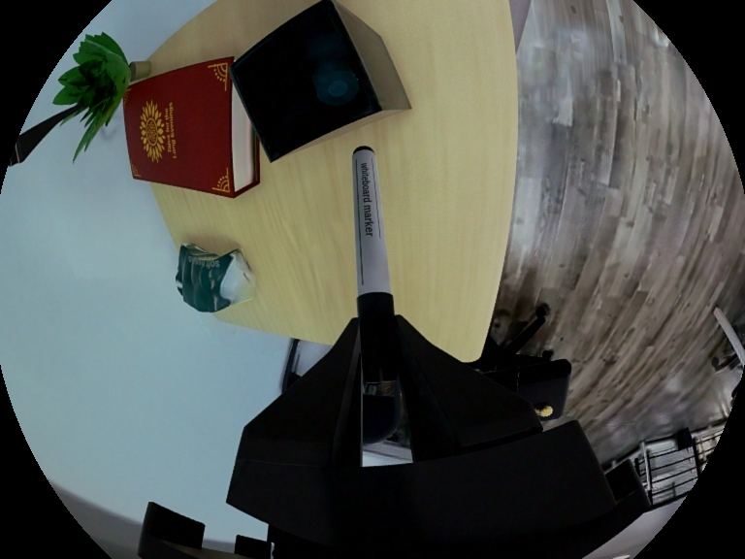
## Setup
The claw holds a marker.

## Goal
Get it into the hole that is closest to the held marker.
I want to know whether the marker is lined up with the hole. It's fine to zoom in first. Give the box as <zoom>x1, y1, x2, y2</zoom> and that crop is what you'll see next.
<zoom>240, 20, 450, 230</zoom>
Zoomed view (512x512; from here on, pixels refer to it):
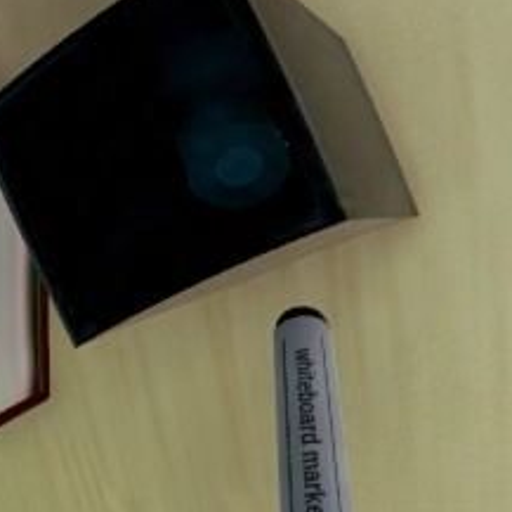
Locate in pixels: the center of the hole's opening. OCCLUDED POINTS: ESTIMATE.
(239, 166)
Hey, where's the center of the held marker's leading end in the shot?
(301, 324)
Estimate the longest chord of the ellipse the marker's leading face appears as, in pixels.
53 px
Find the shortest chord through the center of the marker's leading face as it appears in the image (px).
39 px
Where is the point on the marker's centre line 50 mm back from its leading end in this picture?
(312, 458)
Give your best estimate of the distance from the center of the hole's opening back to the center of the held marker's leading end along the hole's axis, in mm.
87.2 mm
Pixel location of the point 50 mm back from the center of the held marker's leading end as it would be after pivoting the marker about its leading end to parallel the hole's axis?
(354, 461)
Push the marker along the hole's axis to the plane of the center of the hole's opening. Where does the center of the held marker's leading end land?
(242, 180)
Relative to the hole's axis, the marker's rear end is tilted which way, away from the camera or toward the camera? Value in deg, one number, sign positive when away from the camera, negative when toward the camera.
-6.7
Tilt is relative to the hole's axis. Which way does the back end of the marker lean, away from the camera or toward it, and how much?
Toward the camera, 6.7 degrees.
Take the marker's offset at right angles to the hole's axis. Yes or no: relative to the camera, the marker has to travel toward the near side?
Yes
